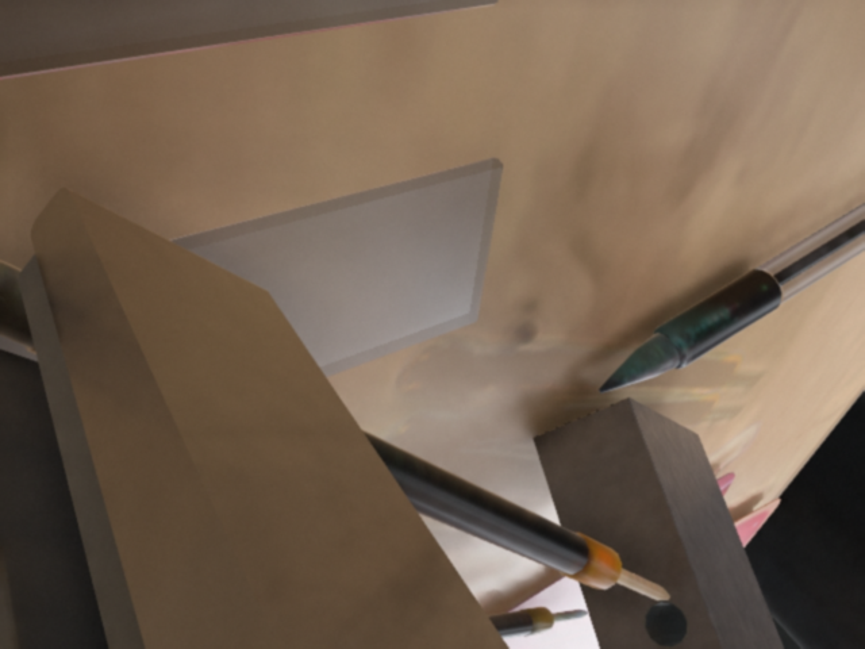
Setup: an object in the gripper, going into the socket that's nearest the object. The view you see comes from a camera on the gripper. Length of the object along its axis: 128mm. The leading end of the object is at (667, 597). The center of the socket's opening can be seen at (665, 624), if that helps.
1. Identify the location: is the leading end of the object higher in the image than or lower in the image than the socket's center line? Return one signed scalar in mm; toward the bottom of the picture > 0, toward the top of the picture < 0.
-4.1

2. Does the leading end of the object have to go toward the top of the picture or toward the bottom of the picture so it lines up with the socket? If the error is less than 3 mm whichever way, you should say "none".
Down

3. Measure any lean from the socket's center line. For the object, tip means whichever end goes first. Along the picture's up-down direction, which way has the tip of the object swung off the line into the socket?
Downward

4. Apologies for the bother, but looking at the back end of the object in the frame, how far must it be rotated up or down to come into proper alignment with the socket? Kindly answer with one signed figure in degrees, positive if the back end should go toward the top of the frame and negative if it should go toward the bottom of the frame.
-13°

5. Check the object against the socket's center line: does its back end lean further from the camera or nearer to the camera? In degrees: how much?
Further, 7°

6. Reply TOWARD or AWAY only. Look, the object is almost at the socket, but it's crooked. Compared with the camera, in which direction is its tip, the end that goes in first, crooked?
TOWARD

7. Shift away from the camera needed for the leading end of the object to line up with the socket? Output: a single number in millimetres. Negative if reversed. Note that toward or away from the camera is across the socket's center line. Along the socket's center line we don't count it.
1.6

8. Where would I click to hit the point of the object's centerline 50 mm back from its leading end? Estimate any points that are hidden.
(487, 515)

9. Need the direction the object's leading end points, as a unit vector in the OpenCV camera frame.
[0.62, 0.41, 0.67]

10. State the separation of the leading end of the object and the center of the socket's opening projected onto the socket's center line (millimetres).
2.0 mm

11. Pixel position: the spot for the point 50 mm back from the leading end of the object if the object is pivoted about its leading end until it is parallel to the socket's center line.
(541, 604)

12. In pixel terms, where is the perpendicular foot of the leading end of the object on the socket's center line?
(662, 624)
